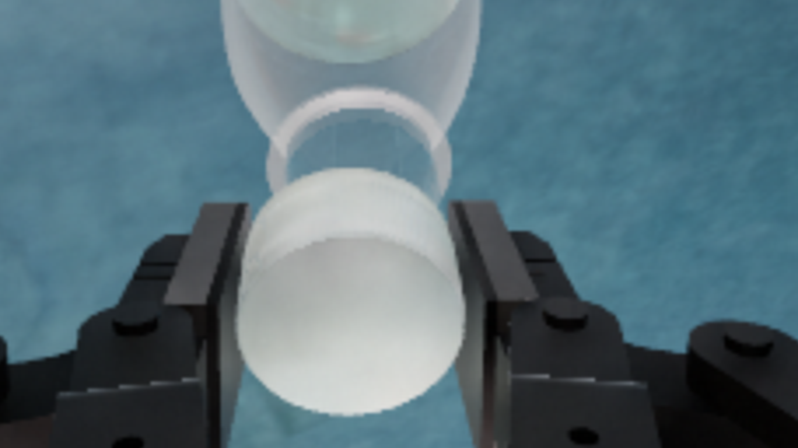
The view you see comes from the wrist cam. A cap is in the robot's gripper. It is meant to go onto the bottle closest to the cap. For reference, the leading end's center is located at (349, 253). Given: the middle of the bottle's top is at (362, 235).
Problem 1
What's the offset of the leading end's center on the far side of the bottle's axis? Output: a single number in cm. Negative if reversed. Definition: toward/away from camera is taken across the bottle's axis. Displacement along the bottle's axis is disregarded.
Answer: 0.0
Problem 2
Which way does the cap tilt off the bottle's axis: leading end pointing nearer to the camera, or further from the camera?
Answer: further
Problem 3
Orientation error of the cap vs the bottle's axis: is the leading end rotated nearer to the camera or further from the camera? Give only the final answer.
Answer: further
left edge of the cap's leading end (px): (246, 258)
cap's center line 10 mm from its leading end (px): (350, 298)
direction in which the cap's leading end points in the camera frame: [-0.06, -0.40, 0.91]
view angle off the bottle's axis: 39°
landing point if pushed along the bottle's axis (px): (348, 234)
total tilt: 3°
